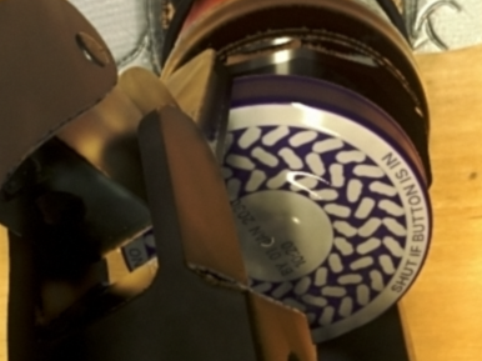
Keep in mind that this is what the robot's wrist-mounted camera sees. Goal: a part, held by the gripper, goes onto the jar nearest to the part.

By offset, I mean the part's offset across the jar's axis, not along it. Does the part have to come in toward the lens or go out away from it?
in
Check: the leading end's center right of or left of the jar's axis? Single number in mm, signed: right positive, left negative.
-5.3
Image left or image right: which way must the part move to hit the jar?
Image right
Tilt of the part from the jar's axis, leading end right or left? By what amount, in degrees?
right, 1.2 deg
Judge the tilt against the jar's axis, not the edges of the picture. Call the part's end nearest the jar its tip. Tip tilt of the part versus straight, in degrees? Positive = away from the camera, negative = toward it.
-3.7°
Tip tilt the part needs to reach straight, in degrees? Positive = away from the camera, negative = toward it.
+3.7°
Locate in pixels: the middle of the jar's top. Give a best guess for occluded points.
(297, 180)
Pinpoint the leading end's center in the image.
(275, 214)
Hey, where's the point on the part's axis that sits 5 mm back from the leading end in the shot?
(275, 228)
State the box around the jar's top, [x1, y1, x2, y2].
[161, 47, 433, 287]
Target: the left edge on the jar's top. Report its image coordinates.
(161, 189)
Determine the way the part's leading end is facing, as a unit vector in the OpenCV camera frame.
[0.00, -0.53, 0.85]
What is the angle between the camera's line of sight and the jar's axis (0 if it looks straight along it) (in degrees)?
29.3 deg
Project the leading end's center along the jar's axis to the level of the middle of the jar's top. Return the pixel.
(274, 206)
